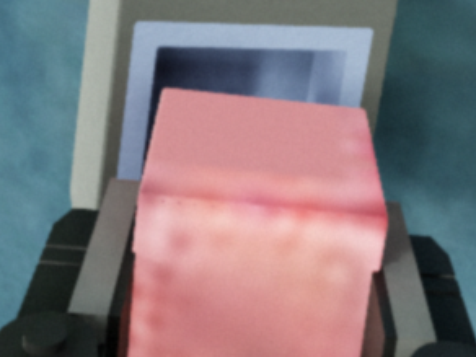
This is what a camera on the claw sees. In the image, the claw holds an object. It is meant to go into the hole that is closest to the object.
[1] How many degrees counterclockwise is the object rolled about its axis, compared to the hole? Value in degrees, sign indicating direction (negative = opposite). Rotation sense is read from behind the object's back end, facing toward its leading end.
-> 1
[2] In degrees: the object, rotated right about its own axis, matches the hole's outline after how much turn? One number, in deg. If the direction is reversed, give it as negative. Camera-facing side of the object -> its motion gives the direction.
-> 1
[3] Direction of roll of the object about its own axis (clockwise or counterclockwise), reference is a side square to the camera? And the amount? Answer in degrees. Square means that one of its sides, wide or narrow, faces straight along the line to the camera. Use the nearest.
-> 6 degrees clockwise
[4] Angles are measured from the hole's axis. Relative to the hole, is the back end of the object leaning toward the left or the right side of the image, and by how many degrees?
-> Toward the left side, 13 degrees
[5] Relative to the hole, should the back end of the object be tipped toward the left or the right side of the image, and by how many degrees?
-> Toward the right side, 13 degrees
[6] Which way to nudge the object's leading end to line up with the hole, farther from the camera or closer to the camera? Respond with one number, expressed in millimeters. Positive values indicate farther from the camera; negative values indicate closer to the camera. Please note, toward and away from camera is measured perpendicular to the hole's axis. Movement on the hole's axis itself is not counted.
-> -1.4
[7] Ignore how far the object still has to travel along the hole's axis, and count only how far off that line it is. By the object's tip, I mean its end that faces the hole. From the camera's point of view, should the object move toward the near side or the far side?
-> Toward the near side.
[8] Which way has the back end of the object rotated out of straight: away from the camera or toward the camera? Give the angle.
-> Toward the camera, 7°
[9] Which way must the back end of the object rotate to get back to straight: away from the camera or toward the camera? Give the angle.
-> Away from the camera, 7°
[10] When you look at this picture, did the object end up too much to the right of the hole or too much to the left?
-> left
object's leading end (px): [252, 192]
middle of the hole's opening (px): [241, 142]
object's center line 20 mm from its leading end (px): [250, 262]
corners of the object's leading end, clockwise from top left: [162, 86], [365, 107], [336, 293], [142, 274]
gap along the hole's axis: 13.7 mm
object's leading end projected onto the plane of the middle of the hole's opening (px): [234, 152]
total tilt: 15 degrees
